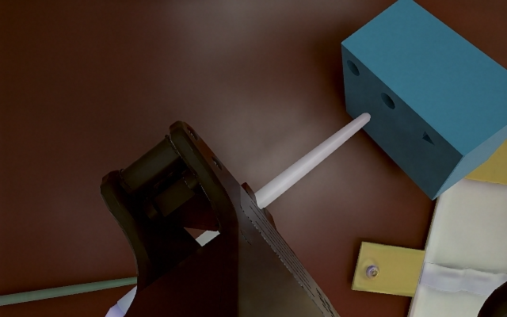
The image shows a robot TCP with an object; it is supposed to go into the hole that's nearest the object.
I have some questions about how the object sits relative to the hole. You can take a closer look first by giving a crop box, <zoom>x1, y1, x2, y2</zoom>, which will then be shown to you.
<zoom>320, 60, 440, 180</zoom>
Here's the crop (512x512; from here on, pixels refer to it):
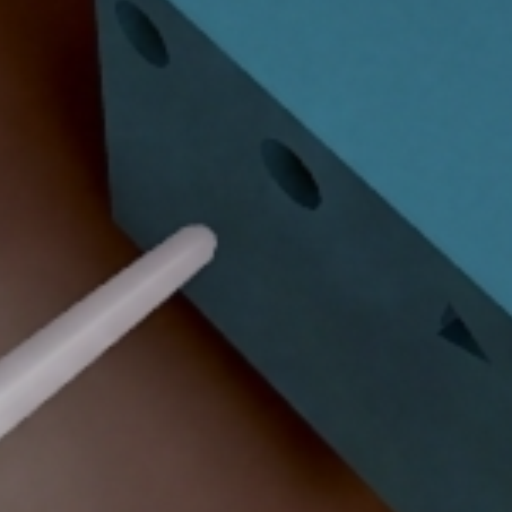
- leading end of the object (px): (208, 235)
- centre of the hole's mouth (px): (290, 174)
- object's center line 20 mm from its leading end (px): (63, 348)
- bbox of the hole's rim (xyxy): [260, 137, 321, 210]
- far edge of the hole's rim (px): (276, 183)
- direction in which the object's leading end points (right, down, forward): [0.79, -0.61, 0.08]
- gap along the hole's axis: 7.8 mm
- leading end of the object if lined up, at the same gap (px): (228, 219)
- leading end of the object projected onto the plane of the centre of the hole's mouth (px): (267, 191)
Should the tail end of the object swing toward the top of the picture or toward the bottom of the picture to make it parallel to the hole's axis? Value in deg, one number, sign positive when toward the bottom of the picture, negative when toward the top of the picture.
-2
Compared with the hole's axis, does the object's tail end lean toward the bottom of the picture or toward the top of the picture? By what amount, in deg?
down, 2°
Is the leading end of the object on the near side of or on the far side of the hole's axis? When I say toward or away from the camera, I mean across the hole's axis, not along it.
far side
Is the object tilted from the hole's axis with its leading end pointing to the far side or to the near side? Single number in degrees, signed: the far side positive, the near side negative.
5
